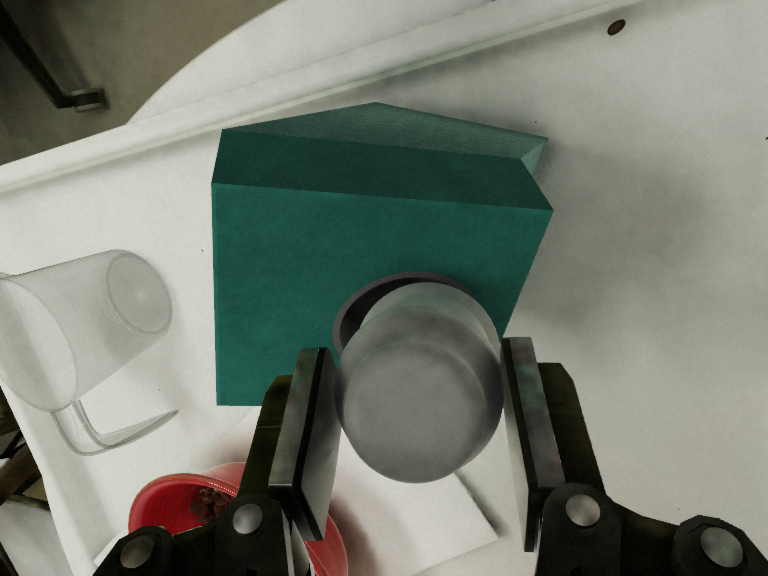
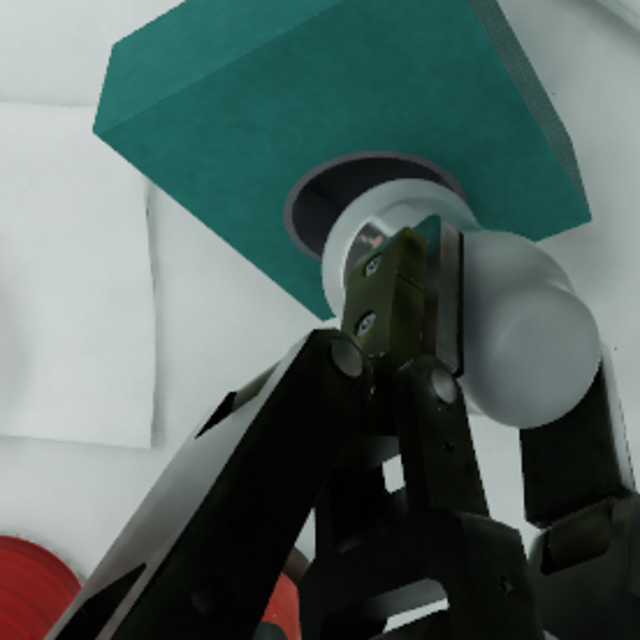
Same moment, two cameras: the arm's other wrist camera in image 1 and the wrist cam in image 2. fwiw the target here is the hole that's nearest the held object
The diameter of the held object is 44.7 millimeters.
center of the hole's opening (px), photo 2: (375, 217)
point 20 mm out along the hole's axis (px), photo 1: (416, 374)
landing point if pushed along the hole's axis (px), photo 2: (399, 215)
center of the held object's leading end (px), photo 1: (427, 353)

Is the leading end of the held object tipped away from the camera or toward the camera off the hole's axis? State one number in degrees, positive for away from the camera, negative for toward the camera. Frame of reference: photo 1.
38

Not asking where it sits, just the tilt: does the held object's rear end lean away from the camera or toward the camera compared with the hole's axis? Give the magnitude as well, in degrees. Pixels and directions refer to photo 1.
38 deg toward
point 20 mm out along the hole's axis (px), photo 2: (379, 275)

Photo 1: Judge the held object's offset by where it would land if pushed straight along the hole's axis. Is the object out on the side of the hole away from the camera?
No
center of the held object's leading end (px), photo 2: (402, 262)
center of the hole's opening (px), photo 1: (407, 330)
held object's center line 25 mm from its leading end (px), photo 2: (442, 291)
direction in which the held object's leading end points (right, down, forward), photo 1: [0.12, -0.06, 0.99]
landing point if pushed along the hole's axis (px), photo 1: (418, 317)

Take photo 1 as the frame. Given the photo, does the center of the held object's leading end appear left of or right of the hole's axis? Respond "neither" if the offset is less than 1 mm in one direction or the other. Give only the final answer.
right

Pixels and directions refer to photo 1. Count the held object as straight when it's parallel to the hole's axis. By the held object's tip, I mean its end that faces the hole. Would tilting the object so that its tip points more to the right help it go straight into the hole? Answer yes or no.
no
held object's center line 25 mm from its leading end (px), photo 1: (423, 370)
